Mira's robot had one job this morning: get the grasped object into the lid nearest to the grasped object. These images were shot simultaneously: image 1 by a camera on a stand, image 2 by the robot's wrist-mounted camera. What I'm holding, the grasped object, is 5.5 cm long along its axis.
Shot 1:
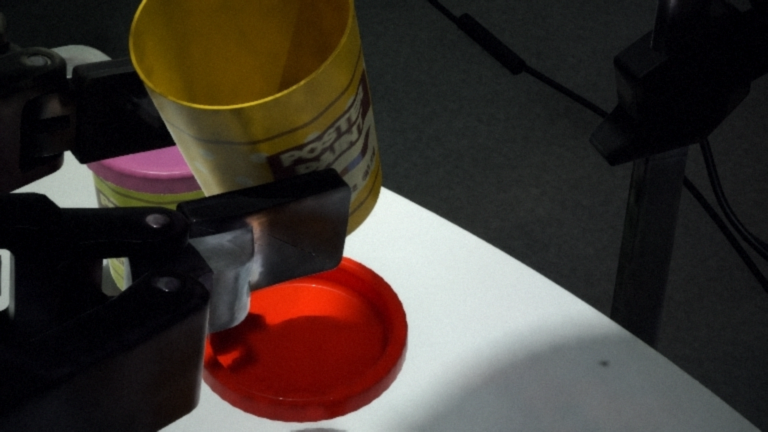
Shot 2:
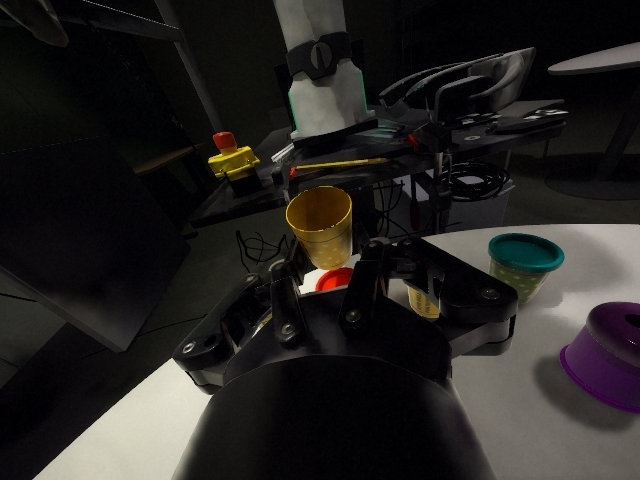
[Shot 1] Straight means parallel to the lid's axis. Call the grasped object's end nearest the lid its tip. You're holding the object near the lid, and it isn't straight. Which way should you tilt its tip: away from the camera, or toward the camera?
toward
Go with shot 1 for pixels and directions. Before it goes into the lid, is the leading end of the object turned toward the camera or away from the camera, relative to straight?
away
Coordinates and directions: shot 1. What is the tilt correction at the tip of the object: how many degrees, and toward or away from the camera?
9° toward the camera
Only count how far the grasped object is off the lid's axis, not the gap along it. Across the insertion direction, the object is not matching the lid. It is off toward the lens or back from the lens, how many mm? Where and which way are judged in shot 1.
Back from the lens, 0.7 mm.
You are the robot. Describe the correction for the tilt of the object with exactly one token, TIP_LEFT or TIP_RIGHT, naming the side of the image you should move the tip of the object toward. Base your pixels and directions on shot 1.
TIP_LEFT
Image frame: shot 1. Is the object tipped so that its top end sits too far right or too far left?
left
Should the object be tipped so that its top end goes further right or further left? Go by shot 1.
right
